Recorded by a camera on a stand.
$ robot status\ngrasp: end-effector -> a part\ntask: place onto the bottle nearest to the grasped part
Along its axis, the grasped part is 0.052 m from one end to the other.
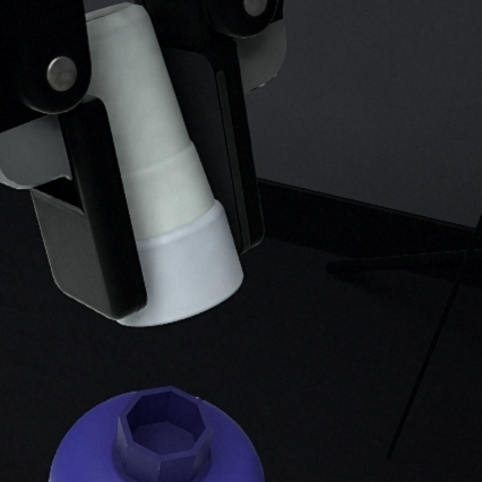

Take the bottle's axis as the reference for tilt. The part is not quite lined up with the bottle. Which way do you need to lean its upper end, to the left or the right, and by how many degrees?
To the right, 23°
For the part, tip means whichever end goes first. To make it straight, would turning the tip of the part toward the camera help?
No
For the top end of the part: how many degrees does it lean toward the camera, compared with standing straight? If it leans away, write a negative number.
-25°
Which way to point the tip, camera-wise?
Away from the camera.
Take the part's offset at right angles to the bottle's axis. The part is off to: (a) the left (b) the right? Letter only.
a
